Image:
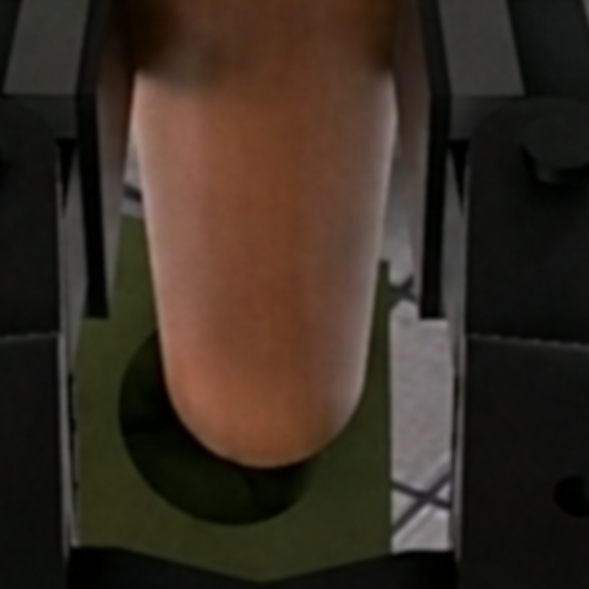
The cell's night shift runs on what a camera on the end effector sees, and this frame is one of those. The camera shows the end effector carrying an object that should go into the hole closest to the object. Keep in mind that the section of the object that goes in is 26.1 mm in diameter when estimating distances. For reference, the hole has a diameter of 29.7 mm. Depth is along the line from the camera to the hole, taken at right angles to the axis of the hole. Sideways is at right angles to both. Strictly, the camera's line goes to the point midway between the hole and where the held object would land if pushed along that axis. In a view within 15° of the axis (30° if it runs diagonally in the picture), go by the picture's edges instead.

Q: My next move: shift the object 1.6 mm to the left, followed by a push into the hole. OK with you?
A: Not yet. Swing the object's tail end 9° to the right and 14° away from the viewer, pivoting on its leading end. Then make that move, and guide it straight in.
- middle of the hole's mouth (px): [224, 414]
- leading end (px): [264, 364]
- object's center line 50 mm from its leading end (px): [266, 217]
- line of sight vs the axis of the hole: 28°
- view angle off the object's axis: 18°
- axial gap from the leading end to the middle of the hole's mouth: 17.5 mm
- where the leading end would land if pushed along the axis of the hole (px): [233, 422]
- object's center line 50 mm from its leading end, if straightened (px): [371, 163]
